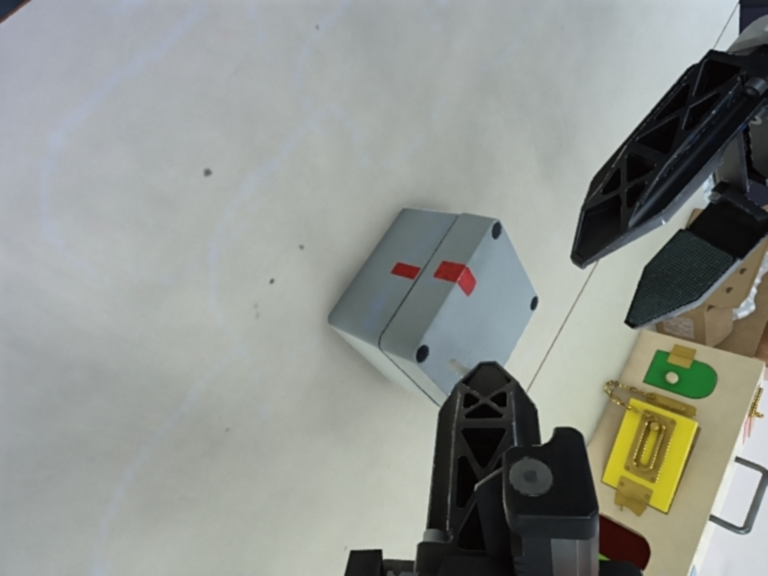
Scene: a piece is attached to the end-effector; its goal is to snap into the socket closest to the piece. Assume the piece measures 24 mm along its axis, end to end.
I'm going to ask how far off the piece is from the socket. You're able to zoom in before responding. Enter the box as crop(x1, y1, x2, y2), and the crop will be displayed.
crop(370, 290, 490, 410)
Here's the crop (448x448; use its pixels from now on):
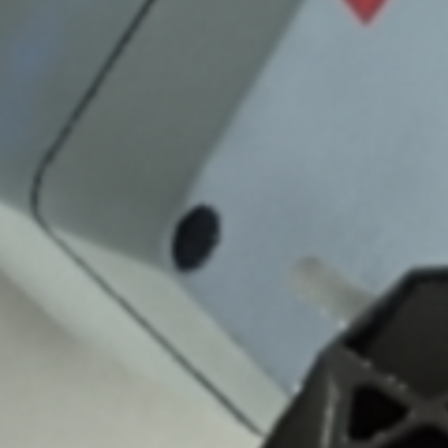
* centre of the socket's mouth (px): (197, 238)
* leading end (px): (300, 272)
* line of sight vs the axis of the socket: 54 degrees
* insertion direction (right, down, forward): [-0.70, -0.22, 0.68]
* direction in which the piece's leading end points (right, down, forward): [-0.54, -0.31, 0.78]
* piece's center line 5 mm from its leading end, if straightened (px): (340, 289)
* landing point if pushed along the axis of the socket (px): (152, 210)
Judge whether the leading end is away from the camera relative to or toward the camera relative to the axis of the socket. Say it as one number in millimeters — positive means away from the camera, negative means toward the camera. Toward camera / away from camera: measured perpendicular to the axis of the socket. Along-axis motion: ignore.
-10
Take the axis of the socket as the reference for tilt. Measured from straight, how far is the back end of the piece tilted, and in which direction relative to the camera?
8°, toward the camera
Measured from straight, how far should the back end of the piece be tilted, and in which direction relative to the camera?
8°, away from the camera
